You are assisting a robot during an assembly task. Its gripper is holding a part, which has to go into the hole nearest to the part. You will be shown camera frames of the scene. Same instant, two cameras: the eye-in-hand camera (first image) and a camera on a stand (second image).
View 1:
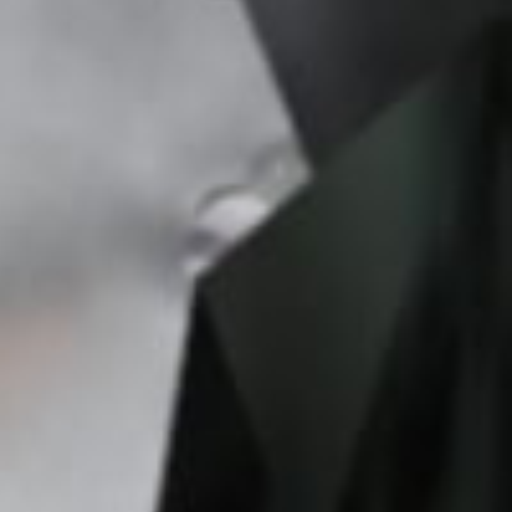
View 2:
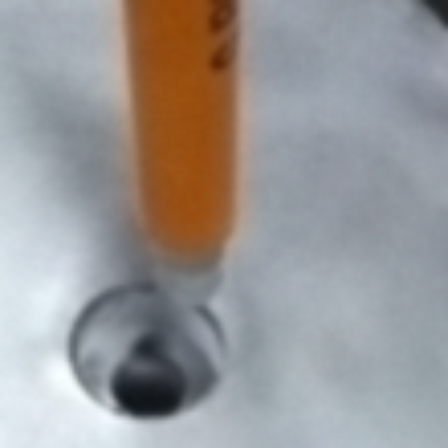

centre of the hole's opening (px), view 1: [252, 261]
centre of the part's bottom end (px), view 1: [266, 181]
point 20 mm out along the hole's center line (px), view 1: [415, 149]
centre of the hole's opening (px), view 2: [148, 350]
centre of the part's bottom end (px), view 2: [190, 287]
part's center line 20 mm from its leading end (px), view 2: [186, 151]
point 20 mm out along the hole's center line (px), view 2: [148, 230]
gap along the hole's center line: 5.4 mm
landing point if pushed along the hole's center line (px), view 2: [189, 317]
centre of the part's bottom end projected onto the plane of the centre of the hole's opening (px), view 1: [223, 212]
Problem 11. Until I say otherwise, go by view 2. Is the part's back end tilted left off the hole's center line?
yes
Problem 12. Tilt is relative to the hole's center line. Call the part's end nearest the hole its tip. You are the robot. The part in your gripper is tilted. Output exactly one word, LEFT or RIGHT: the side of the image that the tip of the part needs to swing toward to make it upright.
LEFT
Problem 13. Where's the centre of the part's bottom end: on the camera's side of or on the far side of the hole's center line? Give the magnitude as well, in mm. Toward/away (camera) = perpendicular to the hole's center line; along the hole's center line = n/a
3.3 mm to the far side
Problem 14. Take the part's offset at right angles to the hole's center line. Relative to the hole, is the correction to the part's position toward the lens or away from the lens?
Toward the lens
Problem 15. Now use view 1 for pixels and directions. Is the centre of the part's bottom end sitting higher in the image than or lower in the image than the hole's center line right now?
higher
